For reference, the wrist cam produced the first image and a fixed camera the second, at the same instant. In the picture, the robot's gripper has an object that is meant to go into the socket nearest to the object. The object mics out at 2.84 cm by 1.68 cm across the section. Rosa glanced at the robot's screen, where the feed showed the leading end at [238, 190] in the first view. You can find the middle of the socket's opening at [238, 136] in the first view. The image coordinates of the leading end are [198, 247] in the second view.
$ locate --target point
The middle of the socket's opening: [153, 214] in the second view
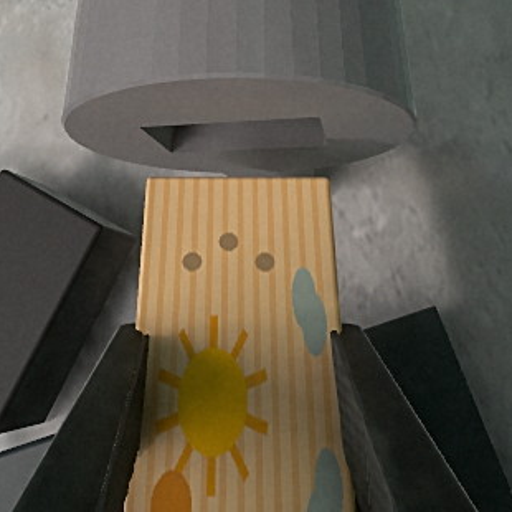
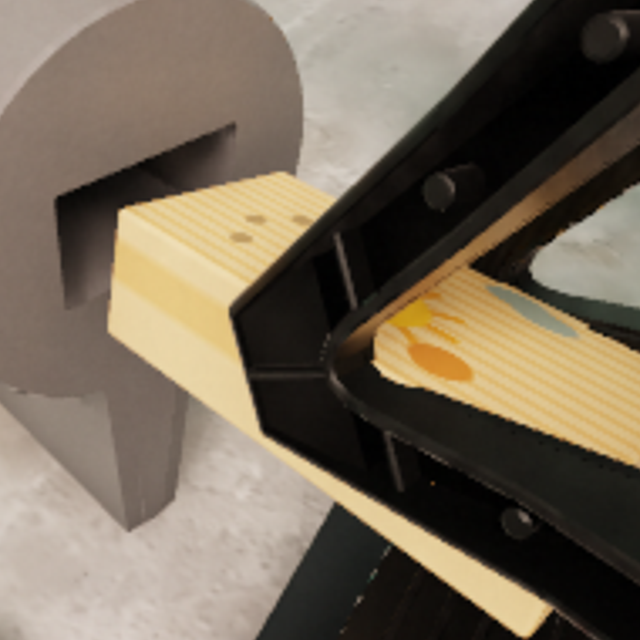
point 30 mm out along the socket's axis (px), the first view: [238, 335]
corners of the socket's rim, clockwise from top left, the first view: [139, 127], [319, 116], [329, 145], [171, 153]
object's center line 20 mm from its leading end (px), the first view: [238, 327]
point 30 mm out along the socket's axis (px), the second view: [318, 333]
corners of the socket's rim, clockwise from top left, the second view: [53, 197], [237, 120], [229, 228], [65, 312]
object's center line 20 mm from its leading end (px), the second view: [315, 318]
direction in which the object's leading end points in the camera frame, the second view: [-0.73, -0.47, 0.50]
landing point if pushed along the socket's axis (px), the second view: [153, 214]
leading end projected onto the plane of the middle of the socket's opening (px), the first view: [238, 136]
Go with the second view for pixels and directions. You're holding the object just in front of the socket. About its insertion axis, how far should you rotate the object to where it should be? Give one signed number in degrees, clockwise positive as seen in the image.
-12°
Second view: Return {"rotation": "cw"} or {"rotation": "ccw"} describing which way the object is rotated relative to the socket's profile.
{"rotation": "cw"}
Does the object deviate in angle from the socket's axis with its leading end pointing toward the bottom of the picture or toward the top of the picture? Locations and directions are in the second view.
down
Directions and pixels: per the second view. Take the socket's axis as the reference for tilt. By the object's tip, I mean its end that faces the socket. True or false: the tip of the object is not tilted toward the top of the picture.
True
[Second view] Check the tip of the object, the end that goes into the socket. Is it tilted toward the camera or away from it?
Away from it
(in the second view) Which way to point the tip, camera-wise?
Toward the camera.
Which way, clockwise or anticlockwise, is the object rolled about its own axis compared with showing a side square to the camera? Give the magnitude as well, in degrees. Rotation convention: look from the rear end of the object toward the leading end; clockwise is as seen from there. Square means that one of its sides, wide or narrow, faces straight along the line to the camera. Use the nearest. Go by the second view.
34° anticlockwise
